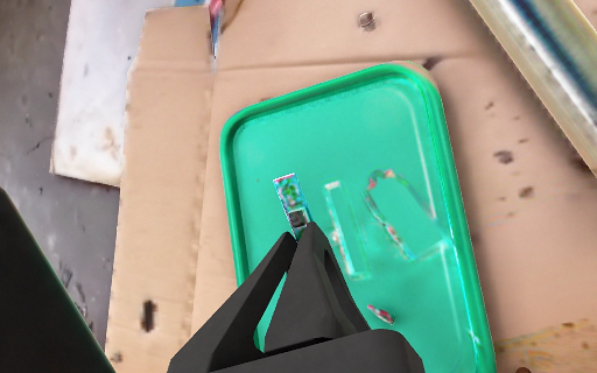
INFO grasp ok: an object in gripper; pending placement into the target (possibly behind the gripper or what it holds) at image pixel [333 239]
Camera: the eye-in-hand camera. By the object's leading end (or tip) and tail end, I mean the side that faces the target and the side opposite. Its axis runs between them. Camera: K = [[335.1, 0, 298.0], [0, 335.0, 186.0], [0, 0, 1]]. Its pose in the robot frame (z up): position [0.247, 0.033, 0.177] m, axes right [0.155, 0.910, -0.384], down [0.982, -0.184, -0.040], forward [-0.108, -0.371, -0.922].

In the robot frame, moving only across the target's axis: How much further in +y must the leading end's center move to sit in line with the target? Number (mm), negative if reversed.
0.1
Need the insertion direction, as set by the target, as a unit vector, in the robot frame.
[0.00, 0.00, -1.00]
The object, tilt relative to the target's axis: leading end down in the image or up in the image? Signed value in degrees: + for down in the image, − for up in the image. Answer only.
-16
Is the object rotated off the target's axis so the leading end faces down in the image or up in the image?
Up
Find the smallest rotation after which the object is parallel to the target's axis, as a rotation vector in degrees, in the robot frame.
[4, -16, 0]
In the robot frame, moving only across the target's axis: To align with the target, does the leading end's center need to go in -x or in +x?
+x
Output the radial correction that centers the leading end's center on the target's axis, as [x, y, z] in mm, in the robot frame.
[8.7, 0.1, 0.0]
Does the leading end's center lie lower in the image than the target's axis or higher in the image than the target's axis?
Higher
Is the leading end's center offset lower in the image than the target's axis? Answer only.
No
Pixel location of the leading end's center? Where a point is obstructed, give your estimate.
(305, 230)
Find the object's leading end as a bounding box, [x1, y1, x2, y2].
[273, 172, 337, 285]
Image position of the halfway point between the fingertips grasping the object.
(305, 234)
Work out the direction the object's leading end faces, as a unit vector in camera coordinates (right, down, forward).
[0.27, -0.22, 0.94]
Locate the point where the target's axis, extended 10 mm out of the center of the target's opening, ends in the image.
(328, 241)
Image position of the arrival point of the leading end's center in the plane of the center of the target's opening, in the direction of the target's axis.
(330, 225)
